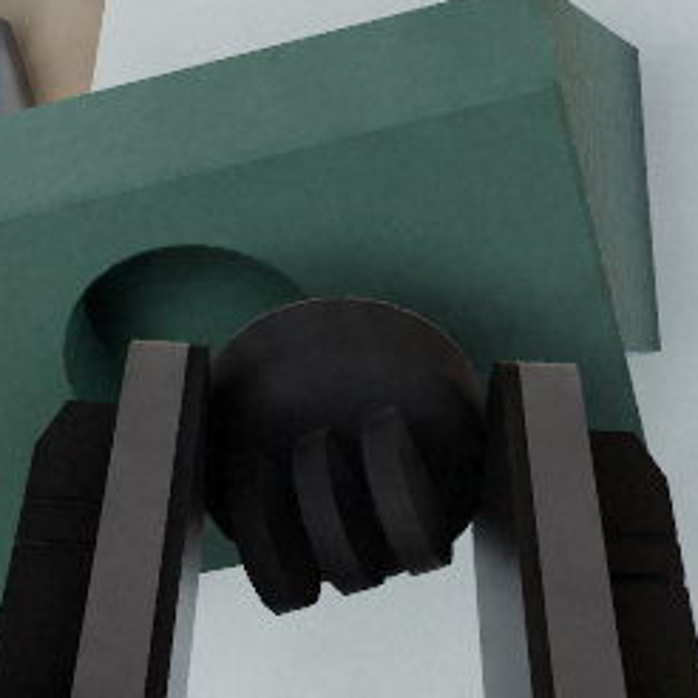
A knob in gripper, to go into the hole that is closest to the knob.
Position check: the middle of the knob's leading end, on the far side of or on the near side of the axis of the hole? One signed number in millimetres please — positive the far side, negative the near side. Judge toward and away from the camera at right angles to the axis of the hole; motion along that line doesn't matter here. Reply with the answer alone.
-4.1
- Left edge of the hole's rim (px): [62, 348]
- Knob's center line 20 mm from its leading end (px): [340, 560]
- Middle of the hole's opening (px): [198, 361]
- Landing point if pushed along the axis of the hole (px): [342, 341]
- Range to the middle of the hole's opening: 16.7 cm
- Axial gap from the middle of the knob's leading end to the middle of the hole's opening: 11.9 mm
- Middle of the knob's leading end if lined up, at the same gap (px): [186, 433]
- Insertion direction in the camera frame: [0.06, -0.49, 0.87]
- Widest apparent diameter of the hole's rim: 272 px
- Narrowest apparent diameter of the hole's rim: 222 px
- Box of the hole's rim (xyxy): [63, 245, 333, 468]
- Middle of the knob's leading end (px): [340, 413]
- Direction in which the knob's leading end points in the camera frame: [0.05, -0.50, 0.87]
